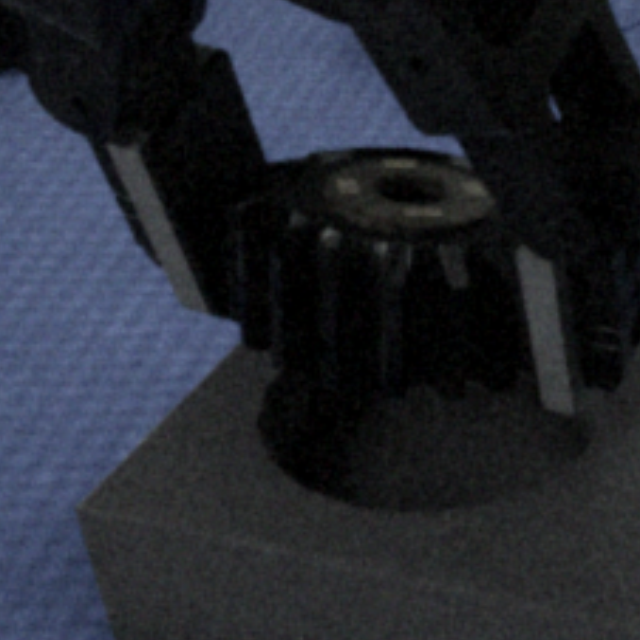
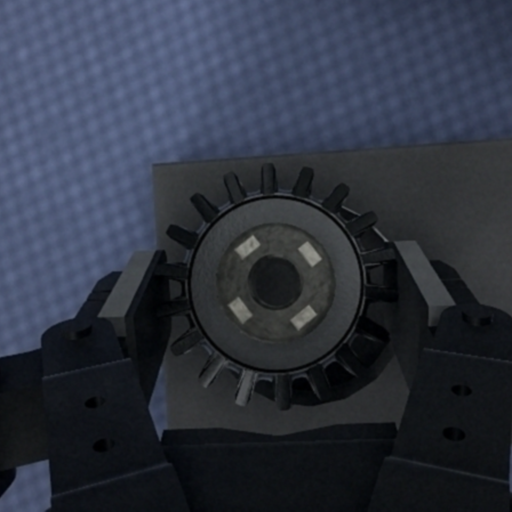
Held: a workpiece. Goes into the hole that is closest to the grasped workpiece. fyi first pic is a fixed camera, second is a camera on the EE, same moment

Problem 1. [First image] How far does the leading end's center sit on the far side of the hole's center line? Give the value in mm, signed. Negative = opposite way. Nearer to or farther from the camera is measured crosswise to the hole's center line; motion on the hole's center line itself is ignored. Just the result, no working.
+7.9
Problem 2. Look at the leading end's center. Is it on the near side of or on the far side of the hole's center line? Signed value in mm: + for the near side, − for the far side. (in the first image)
-7.9
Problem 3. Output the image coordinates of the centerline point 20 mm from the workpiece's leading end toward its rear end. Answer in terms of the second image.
[275, 282]
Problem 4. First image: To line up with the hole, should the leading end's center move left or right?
Right
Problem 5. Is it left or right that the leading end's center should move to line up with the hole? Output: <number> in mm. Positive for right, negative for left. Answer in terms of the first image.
+2.5
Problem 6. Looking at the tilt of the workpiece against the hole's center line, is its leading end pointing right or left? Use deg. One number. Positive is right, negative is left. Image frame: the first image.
-7
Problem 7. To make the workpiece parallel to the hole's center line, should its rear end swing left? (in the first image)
Yes
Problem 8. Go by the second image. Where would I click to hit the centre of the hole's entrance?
[303, 301]
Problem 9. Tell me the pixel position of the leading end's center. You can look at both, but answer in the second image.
[276, 285]
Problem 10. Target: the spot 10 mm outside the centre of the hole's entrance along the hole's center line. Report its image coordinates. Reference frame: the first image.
[428, 353]
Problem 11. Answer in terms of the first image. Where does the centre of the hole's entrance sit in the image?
[434, 406]
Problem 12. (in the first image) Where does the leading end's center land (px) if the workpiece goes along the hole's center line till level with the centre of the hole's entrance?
[414, 379]
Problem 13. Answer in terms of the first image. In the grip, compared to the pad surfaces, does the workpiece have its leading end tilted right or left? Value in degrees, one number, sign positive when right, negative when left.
0
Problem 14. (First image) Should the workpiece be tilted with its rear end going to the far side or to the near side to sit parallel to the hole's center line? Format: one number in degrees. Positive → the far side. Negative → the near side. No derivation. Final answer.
-6
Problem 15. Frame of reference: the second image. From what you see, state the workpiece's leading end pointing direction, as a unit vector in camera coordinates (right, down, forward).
[0.02, 0.18, 0.98]
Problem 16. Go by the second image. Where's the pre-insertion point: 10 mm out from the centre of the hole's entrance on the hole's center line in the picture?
[302, 307]
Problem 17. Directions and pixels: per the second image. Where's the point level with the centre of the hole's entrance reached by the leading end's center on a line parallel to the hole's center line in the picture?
[278, 280]
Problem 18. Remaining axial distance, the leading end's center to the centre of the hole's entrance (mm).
10.4 mm
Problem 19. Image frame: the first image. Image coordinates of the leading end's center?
[408, 324]
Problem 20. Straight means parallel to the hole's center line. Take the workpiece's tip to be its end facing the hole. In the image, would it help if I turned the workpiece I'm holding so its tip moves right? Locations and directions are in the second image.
Yes
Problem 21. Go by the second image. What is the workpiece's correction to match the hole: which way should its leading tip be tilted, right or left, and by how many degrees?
Right, 3 degrees
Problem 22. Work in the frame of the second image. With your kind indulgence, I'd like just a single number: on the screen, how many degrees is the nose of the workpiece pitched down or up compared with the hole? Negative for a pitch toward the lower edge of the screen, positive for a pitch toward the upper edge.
-9°
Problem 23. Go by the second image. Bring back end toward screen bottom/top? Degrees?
Toward screen bottom, 9°
